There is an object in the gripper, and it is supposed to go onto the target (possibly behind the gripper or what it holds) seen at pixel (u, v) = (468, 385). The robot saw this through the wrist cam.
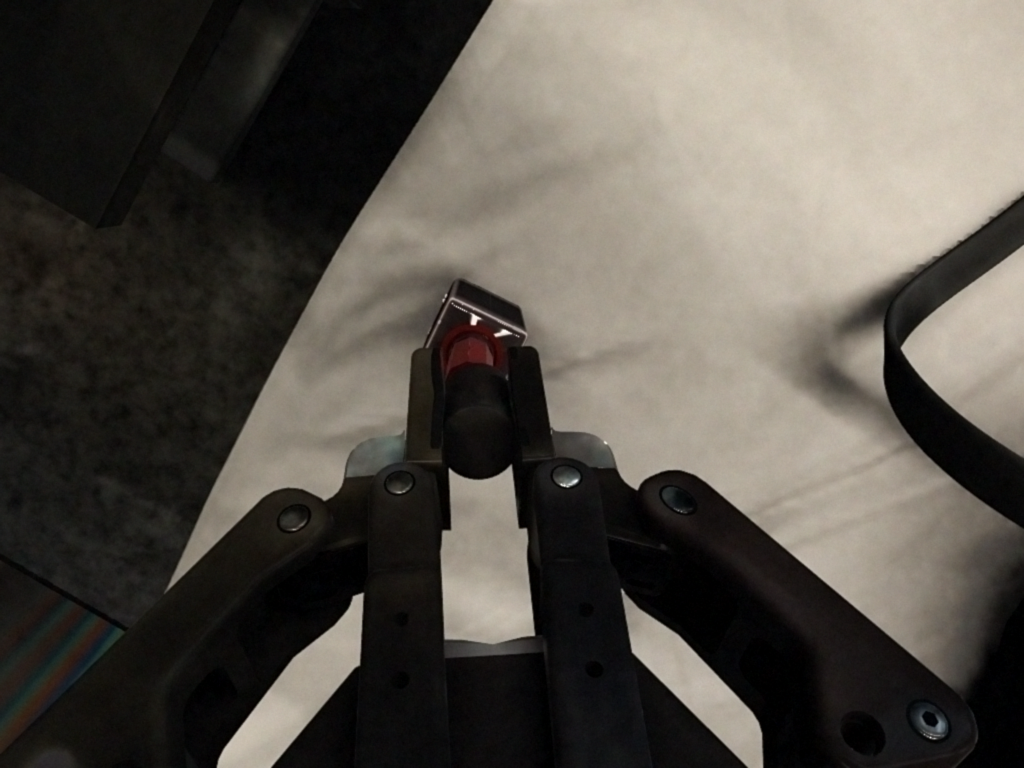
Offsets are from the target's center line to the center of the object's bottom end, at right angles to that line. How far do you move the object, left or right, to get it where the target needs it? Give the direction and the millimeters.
2.4 mm left

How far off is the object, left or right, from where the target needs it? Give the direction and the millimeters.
2.4 mm right

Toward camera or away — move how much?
1.8 mm toward the camera.

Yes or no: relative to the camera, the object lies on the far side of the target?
Yes

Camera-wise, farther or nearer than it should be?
Farther
